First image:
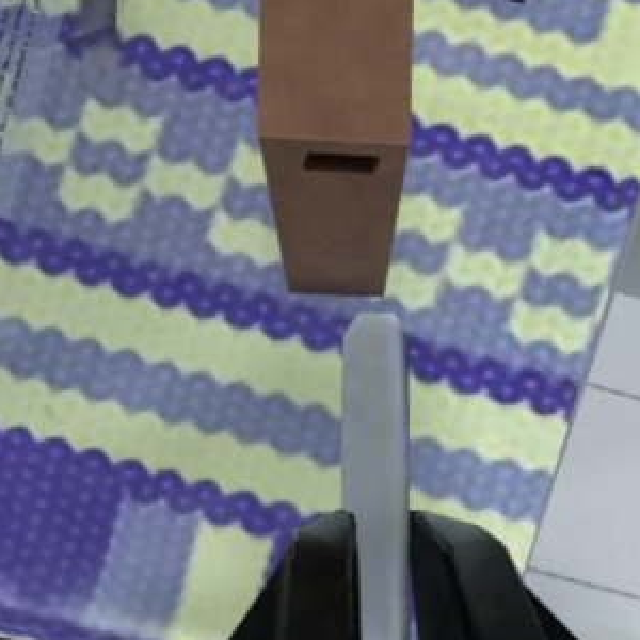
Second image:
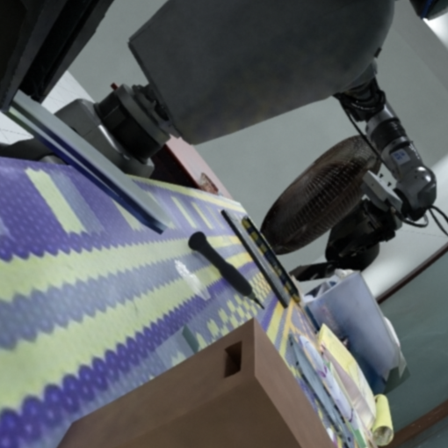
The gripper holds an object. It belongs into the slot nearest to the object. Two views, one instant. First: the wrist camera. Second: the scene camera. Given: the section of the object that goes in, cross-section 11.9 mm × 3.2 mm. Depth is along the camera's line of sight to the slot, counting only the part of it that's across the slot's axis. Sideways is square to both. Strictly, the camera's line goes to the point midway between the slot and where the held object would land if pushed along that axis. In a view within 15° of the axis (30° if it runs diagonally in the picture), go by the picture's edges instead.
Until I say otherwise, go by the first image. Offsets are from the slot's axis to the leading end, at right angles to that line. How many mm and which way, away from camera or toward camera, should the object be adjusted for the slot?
6.9 mm away from the camera.
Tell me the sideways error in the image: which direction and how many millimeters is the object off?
Right, 6.4 mm
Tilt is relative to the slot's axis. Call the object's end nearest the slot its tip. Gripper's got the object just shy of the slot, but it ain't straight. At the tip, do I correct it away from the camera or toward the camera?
Away
